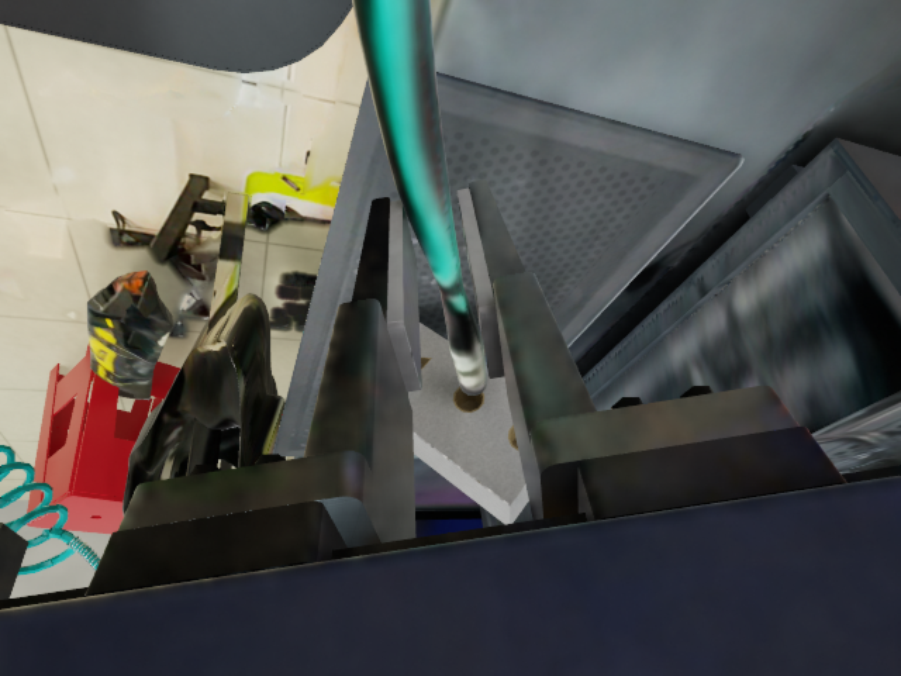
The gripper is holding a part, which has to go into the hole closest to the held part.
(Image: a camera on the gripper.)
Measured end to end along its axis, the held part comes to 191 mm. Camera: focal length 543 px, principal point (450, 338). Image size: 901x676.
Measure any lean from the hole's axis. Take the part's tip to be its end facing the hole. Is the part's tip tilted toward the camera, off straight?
No.
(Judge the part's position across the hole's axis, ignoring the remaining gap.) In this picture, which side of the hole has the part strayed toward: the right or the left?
It has strayed toward the right.
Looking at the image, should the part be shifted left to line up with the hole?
Yes
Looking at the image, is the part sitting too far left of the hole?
No
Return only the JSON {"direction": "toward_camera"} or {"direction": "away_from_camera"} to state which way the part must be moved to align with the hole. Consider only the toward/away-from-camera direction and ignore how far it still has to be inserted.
{"direction": "away_from_camera"}
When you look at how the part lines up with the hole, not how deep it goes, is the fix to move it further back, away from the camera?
Yes
